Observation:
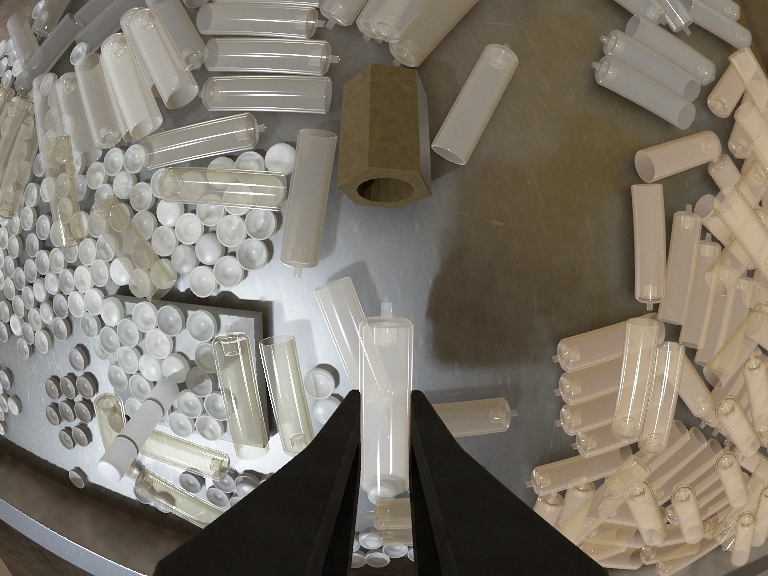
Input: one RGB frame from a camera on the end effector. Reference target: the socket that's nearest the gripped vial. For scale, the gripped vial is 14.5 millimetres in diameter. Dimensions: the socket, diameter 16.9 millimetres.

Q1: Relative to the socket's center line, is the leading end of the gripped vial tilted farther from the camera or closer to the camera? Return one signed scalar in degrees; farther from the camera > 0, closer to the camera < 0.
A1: -14

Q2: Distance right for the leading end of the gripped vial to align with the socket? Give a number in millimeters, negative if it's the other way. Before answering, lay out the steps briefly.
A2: Leading end at [386, 302], socket at [385, 190]
Gap along the axis ≈ 33.8 mm
Pushed straight in, it lands at [387, 186]
Its miss has a component of 1.8 px right
Scale that way ≈ 3.44 px/mm
Offset = 1.8 / 3.44 = 0.5 mm
Answer: -0.5

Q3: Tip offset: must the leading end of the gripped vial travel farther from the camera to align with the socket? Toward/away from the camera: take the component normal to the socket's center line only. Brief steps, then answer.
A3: Leading end at [386, 302], socket at [385, 190]
Gap along the axis ≈ 33.8 mm
Pushed straight in, it lands at [387, 186]
Its miss has a component of 4.6 px closer to the camera
Scale that way ≈ 1.5 px/mm
Offset = 4.6 / 1.5 = 3.1 mm
Answer: yes

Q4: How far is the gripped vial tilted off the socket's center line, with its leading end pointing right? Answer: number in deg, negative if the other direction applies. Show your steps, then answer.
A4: Leading end at [386, 302]
50 mm back along its center line: [384, 473]
If it were straight, that would be at [385, 490]
The difference has a component of 0.5 px left
At about 3.63 px/mm, that's 0.5 / 3.63 = 0.1 mm
Its rear end leans asin(0.1 / 50) = 0° that way
Answer: 0
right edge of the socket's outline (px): [414, 191]
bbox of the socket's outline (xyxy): [357, 177, 413, 202]
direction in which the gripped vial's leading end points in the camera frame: [0.01, -1.00, -0.04]
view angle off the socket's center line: 64 deg
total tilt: 14 deg
